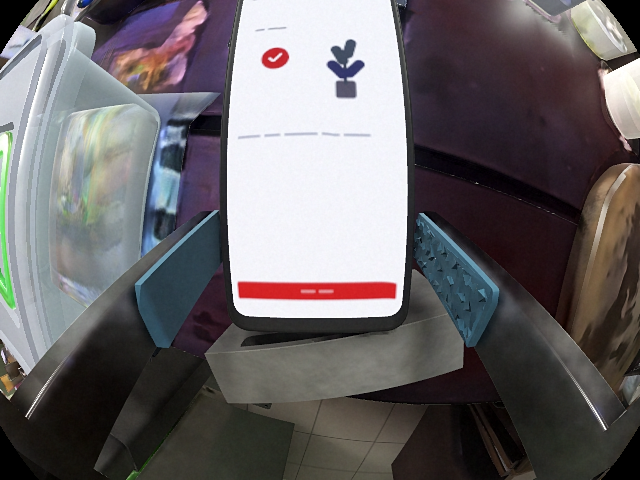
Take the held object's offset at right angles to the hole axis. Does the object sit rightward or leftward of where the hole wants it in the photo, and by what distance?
Rightward, 0.8 mm
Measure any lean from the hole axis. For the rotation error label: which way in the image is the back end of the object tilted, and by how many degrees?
Right, 12.1°
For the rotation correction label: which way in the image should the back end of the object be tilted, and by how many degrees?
Left, 12.1°
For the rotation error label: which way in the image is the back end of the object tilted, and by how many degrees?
Right, 12.1°
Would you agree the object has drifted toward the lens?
Yes
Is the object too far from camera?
No
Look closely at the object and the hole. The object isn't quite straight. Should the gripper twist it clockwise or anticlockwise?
clockwise
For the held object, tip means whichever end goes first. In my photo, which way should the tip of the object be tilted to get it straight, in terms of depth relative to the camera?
Toward the camera
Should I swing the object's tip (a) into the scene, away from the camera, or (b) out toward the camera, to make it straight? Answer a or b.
b
